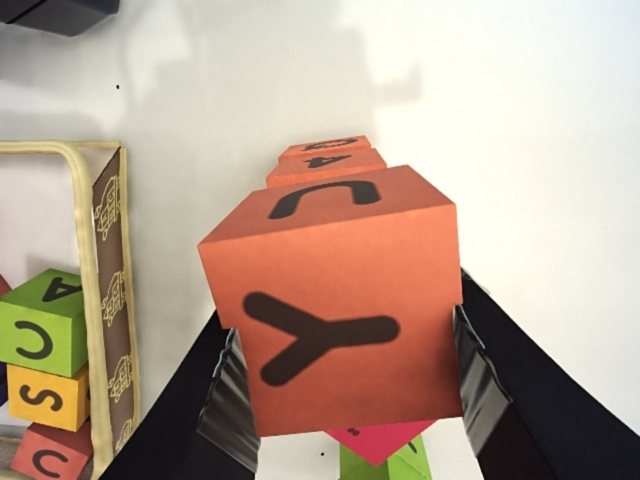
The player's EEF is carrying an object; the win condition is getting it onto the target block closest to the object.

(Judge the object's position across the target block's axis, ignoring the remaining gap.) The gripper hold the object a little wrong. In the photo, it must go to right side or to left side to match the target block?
Left side
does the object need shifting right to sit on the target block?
no
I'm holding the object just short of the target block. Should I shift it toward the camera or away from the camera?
I should shift it away from the camera.
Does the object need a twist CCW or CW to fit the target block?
It needs a 3° twist CW.
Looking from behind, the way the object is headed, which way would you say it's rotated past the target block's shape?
Counterclockwise.
